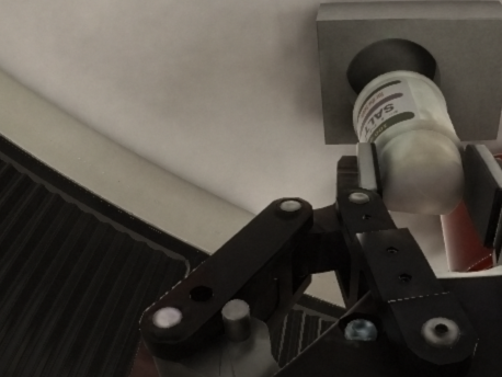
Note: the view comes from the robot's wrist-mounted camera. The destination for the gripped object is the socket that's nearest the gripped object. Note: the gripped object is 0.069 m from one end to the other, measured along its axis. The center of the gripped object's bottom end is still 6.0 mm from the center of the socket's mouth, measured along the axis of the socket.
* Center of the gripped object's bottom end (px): (399, 114)
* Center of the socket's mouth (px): (393, 83)
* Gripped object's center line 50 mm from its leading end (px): (418, 168)
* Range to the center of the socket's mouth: 21.3 cm
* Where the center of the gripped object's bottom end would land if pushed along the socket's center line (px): (398, 107)

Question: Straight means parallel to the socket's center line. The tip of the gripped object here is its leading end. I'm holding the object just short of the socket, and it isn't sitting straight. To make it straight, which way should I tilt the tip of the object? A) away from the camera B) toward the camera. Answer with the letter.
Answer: B

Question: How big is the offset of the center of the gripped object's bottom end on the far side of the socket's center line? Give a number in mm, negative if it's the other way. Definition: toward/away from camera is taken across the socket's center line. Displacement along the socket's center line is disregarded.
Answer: 14.1

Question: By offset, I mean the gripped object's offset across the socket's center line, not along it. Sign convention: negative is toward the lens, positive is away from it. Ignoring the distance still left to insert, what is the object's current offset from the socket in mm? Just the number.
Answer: 14.1

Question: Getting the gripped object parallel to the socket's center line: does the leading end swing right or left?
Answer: Right

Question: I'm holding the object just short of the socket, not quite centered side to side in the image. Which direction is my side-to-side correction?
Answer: Leftward.

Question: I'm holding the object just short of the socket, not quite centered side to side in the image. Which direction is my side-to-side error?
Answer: Rightward.
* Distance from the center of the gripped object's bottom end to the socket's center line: 14.1 mm
